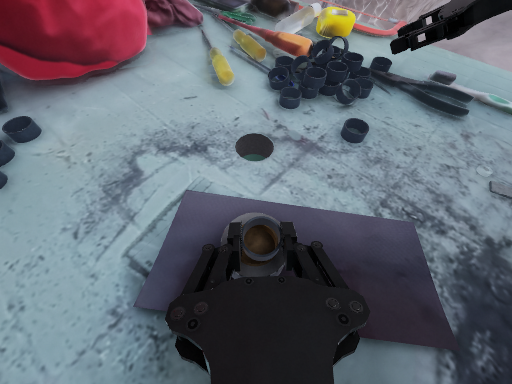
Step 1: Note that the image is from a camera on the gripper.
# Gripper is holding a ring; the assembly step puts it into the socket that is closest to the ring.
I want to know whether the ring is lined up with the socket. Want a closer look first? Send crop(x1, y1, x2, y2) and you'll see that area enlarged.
crop(200, 200, 300, 300)
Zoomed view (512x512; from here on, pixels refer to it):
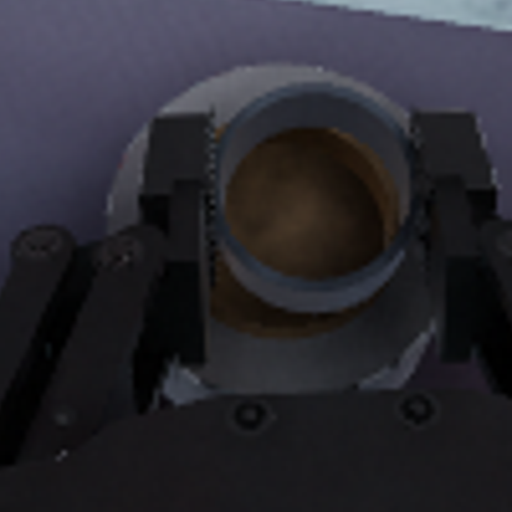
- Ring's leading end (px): (312, 210)
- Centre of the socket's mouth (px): (283, 218)
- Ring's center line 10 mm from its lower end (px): (314, 191)
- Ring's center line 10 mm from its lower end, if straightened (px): (315, 184)
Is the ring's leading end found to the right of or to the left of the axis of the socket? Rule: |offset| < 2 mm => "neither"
Right
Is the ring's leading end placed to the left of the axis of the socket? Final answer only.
No
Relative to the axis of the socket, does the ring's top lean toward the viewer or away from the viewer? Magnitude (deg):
Toward, 6.5 degrees
